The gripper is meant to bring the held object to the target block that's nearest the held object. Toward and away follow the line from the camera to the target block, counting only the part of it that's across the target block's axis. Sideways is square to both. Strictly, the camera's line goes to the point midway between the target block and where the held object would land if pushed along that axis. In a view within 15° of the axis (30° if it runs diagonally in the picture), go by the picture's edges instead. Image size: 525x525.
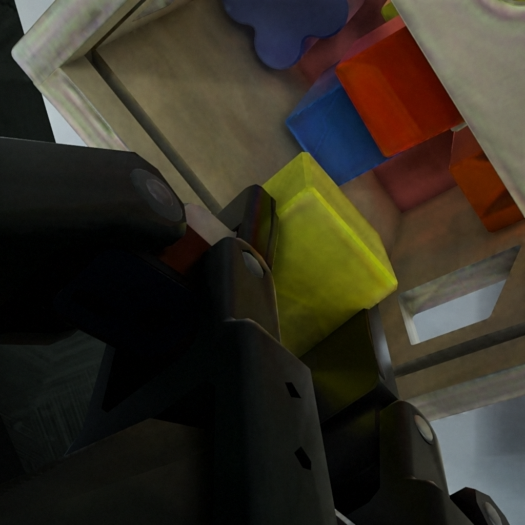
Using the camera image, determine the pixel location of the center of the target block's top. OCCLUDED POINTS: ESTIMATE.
[343, 136]

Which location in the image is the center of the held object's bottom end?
[298, 230]

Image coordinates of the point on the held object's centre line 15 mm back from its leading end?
[299, 255]

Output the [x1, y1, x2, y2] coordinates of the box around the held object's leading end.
[213, 148, 382, 304]

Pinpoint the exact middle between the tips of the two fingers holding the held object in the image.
[286, 270]

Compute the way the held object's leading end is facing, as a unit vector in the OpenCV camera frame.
[0.03, -0.43, 0.90]

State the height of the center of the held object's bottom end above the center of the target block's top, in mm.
59.7

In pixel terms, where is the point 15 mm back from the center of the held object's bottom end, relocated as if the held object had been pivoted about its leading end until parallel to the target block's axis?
[282, 262]

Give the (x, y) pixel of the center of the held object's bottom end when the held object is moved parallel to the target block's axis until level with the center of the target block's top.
[343, 142]

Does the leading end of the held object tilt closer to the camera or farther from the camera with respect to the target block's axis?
Farther

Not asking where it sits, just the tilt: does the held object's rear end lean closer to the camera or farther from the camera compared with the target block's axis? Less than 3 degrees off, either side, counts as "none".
Closer

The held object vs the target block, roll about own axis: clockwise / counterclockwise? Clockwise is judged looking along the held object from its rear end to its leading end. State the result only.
Counterclockwise

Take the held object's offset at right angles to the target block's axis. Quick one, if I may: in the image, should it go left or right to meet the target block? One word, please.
left

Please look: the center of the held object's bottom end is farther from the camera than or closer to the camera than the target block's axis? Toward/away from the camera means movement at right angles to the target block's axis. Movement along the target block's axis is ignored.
Farther

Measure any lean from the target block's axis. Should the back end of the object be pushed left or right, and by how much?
Left, 11°

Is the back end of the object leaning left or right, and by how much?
Right, 11°
